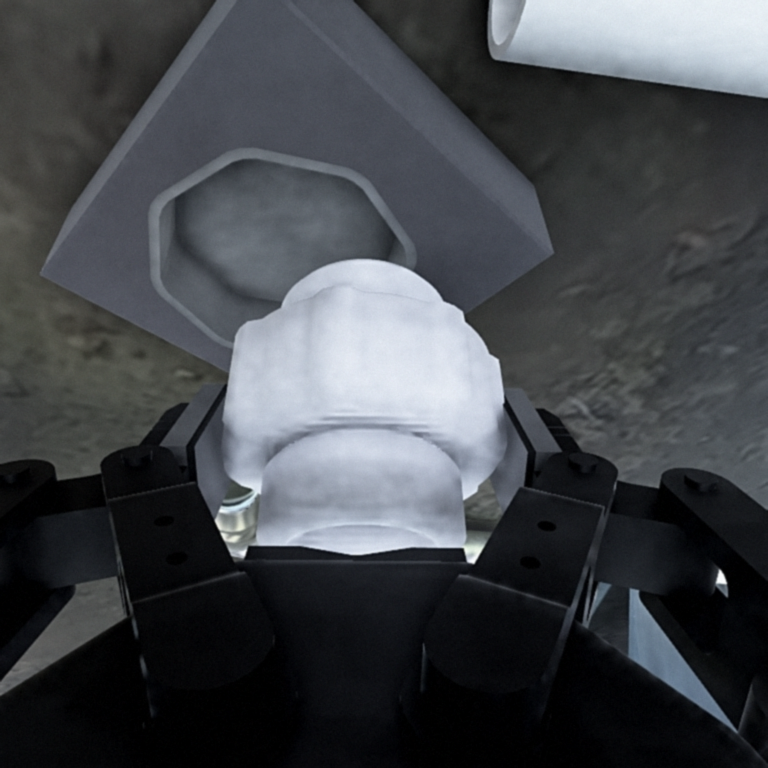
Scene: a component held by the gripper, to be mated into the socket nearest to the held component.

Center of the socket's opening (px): (282,270)
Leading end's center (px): (363,313)
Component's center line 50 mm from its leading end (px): (362,487)
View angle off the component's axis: 49°
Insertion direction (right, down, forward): [-0.02, -0.77, 0.63]
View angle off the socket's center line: 41°
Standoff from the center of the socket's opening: 17.0 mm
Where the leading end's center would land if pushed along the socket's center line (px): (363,270)
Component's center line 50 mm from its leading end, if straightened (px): (364,478)
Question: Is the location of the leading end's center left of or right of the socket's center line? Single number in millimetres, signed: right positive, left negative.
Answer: 22.5
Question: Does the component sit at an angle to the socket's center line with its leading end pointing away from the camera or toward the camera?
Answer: Toward
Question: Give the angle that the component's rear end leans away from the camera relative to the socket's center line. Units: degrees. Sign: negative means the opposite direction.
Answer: 5
